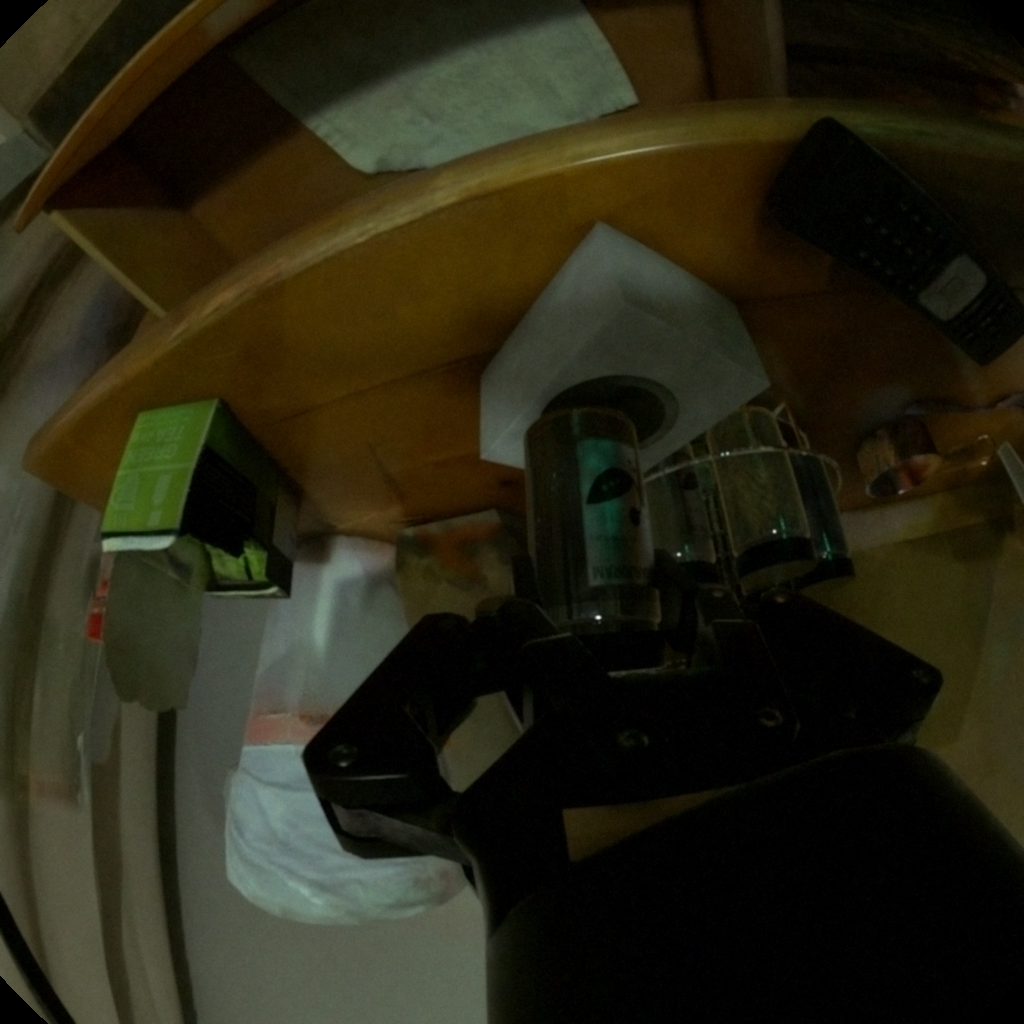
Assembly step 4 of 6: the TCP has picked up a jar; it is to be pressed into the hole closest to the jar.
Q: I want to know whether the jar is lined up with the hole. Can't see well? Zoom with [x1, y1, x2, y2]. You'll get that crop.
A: [320, 320, 840, 840]
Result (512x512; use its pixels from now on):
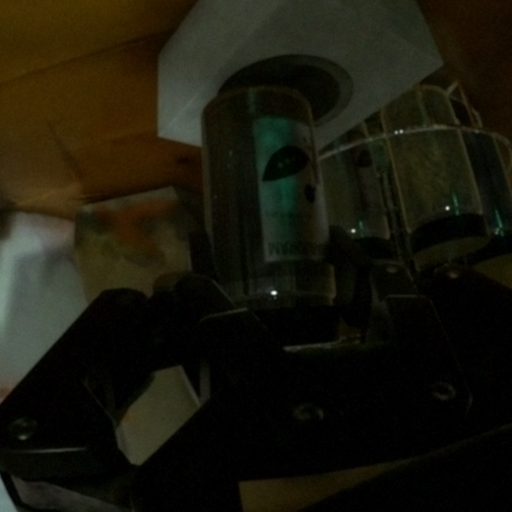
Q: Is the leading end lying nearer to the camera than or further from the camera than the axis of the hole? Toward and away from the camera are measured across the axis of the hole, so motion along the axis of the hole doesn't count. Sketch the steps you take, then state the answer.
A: Leading end at [255, 111], hole at [285, 100]
Gap along the axis ≈ 8.4 mm
Pushed straight in, it lands at [252, 94]
Its miss has a component of 9.6 px nearer to the camera
Scale that way ≈ 1.39 px/mm
Offset = 9.6 / 1.39 = 6.9 mm
=> Nearer
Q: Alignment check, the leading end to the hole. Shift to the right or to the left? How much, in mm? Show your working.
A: Leading end at [255, 111], hole at [285, 100]
Gap along the axis ≈ 8.4 mm
Pushed straight in, it lands at [252, 94]
Its miss has a component of 31.3 px to the left
Scale that way ≈ 2.42 px/mm
Offset = 31.3 / 2.42 = 12.9 mm
=> Right, 12.9 mm
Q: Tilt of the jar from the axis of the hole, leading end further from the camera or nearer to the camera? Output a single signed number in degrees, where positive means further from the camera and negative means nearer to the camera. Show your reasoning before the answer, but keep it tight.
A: Leading end at [255, 111]
50 mm back along its center line: [267, 234]
If it were straight, that would be at [268, 231]
The difference has a component of 3.2 px further from the camera
At about 0.91 px/mm, that's 3.2 / 0.91 = 3.5 mm
Its tail end leans asin(3.5 / 50) = 4° that way, so its leading end points nearer to the camera
=> -4
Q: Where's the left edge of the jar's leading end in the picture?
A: [201, 119]
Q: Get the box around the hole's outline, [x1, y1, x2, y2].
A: [229, 63, 340, 129]
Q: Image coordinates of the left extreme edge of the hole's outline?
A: [229, 107]
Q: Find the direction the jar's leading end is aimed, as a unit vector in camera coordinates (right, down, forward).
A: [-0.04, -0.93, 0.35]
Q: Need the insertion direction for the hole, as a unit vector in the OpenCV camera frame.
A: [-0.03, -0.91, 0.42]
